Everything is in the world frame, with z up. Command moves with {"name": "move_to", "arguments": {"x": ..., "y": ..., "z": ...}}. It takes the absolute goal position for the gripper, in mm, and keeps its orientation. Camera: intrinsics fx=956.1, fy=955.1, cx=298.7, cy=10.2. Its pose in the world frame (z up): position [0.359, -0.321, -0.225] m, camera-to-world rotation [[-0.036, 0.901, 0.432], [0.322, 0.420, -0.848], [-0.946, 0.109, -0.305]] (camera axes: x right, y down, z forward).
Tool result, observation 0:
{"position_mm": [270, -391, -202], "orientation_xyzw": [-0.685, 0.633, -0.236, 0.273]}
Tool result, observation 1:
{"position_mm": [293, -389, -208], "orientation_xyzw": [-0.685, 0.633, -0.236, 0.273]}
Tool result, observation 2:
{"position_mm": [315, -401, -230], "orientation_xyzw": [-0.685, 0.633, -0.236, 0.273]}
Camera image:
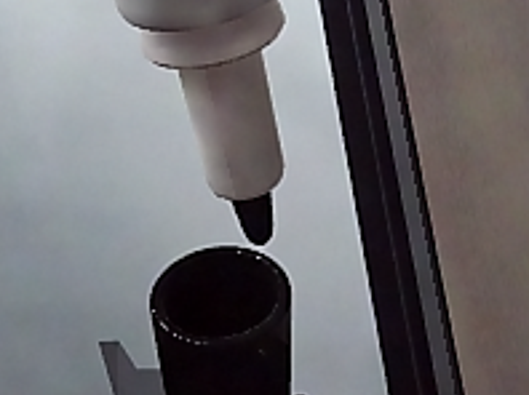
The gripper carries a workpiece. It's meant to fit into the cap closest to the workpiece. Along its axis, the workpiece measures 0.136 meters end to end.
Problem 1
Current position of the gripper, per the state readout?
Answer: [315, -401, -230]
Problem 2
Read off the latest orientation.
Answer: [-0.685, 0.633, -0.236, 0.273]
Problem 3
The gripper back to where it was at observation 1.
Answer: {"name": "move_to", "arguments": {"x": 293, "y": -389, "z": -208}}
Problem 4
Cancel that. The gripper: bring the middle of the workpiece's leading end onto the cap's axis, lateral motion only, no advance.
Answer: {"name": "move_to", "arguments": {"x": 315, "y": -404, "z": -226}}
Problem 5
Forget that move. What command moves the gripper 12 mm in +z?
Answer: {"name": "move_to", "arguments": {"x": 315, "y": -401, "z": -218}}
